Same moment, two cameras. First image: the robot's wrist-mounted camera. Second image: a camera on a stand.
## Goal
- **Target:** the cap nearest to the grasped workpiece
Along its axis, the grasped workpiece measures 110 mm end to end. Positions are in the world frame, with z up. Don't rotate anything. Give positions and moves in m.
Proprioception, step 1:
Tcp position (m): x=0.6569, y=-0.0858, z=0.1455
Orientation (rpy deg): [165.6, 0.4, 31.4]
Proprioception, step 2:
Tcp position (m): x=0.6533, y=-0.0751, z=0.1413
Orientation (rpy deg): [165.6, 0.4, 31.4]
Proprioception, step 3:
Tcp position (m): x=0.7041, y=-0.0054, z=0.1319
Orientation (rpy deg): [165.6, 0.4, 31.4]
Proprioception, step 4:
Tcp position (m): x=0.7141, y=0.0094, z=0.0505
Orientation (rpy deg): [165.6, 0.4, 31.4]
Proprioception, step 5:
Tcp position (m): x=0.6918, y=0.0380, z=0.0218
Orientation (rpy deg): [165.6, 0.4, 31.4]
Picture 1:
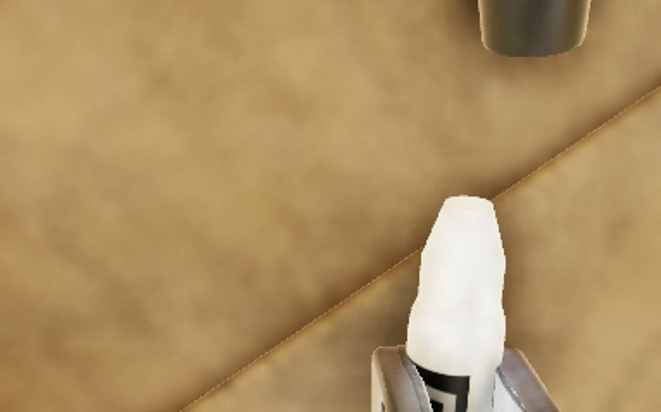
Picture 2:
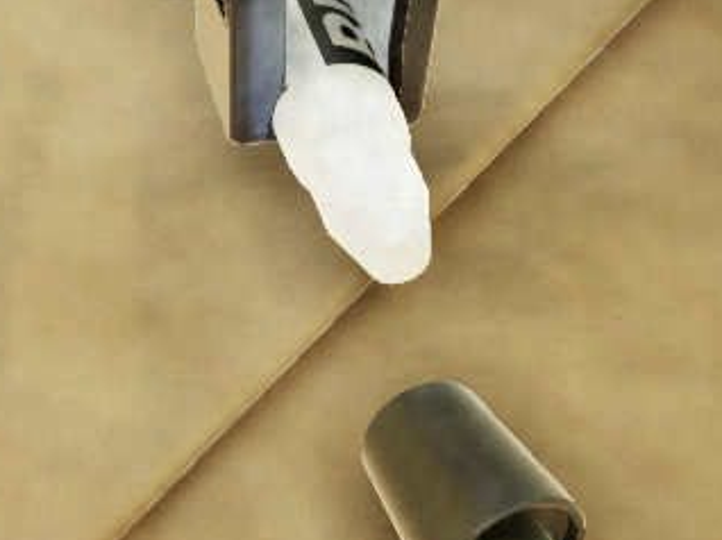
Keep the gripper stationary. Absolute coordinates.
x=0.6918, y=0.0380, z=0.0218

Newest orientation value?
[165.6, 0.4, 31.4]

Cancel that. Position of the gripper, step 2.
x=0.6533, y=-0.0751, z=0.1413
